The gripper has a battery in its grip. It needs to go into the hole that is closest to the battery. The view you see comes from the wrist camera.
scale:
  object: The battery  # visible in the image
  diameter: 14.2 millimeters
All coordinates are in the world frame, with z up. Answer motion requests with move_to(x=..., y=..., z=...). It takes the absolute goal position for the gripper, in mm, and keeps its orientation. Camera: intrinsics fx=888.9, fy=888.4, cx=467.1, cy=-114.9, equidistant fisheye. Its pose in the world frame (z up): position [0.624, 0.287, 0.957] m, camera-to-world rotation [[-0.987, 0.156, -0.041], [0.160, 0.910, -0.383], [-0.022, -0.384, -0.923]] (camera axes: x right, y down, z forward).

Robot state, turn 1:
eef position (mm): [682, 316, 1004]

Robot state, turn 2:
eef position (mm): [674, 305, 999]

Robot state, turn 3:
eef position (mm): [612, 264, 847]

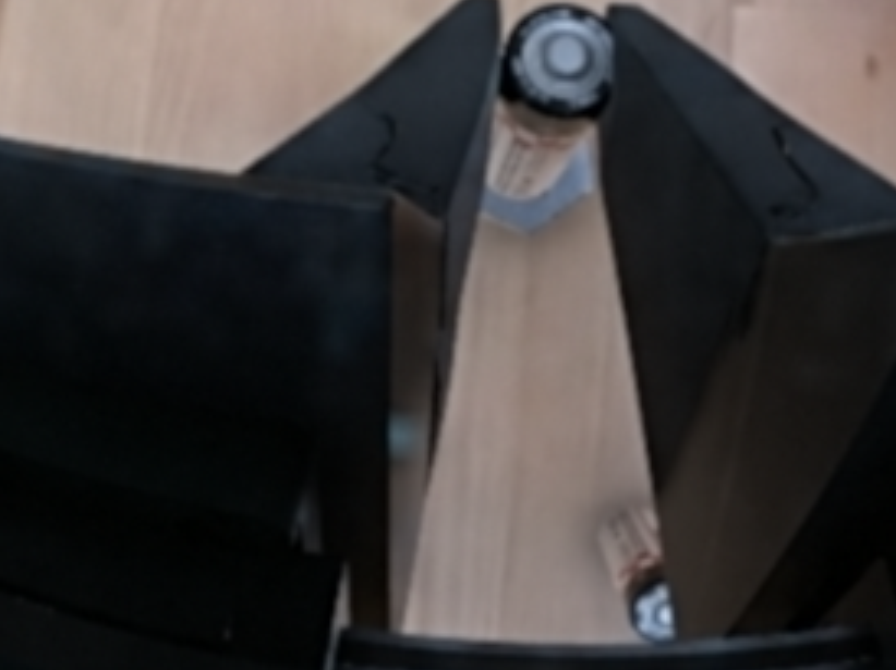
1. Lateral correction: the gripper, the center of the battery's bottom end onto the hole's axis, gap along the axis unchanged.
move_to(x=610, y=262, z=847)
